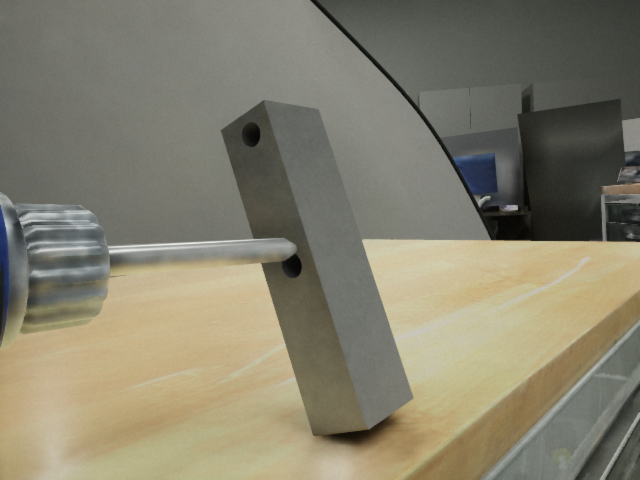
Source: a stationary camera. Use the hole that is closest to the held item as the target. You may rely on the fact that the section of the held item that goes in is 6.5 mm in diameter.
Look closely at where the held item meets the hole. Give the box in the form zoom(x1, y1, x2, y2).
zoom(200, 160, 360, 320)
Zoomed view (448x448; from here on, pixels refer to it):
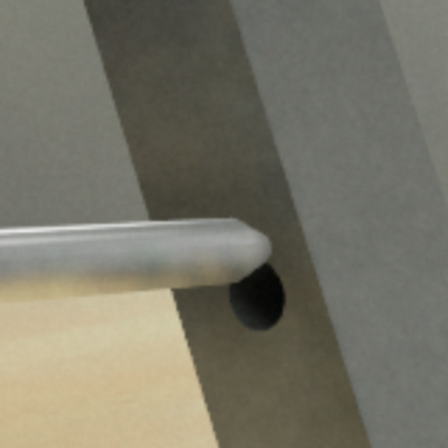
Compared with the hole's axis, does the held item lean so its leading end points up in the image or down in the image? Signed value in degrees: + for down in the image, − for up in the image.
4
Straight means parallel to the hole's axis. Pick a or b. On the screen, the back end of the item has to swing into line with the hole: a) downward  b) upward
a
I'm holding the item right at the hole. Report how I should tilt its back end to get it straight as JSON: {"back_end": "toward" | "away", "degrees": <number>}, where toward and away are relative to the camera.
{"back_end": "toward", "degrees": 5}
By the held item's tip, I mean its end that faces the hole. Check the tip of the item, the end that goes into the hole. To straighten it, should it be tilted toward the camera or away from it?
Away from it
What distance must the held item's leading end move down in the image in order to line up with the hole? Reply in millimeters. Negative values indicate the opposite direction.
4.6
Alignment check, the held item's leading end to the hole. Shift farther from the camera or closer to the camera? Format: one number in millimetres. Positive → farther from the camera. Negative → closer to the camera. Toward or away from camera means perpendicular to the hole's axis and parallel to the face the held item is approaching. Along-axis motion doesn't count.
4.5
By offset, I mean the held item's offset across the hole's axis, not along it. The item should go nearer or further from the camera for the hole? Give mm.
Further, 4.5 mm.
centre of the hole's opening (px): [256, 295]
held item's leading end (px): [260, 248]
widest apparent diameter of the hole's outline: 73 px
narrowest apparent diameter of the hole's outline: 55 px
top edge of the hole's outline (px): [250, 259]
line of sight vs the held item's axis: 46 deg
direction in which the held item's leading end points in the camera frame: [0.68, -0.03, 0.73]
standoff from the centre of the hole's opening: 3.3 mm
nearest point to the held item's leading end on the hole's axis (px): [235, 299]
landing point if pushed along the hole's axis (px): [281, 245]
